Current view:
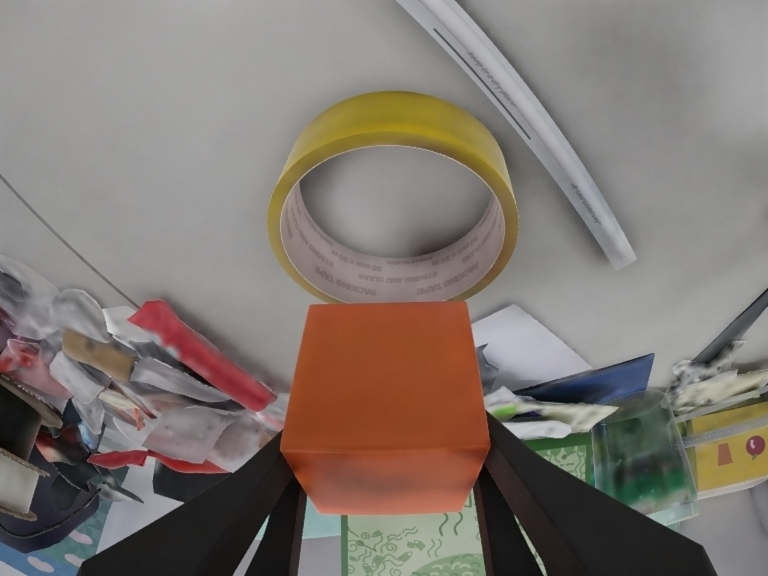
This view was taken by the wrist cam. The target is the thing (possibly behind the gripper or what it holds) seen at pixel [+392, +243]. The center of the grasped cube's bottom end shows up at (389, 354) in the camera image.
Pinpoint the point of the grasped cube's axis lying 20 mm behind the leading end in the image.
(390, 403)
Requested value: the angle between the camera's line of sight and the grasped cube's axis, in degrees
51
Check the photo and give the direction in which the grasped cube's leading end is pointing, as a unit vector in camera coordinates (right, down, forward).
[0.00, -0.66, 0.76]
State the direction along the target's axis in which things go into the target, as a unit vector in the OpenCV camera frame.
[0.06, -0.76, 0.64]
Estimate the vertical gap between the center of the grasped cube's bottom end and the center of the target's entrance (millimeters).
28.6
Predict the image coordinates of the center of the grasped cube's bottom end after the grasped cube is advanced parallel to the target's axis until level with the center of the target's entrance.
(393, 290)
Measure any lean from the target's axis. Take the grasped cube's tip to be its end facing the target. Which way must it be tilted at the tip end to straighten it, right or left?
right
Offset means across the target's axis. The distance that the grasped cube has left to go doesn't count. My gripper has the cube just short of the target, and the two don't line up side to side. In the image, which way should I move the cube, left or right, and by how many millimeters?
Left, 1.6 mm
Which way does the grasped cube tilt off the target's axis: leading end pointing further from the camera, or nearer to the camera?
Further
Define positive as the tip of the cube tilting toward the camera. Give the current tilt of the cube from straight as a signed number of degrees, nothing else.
-9
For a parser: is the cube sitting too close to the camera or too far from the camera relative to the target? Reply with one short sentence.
It is too far from the camera.
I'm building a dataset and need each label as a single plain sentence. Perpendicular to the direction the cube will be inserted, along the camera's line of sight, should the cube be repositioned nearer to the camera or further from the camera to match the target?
It should be repositioned nearer to the camera.
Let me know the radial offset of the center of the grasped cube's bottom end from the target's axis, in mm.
25.1
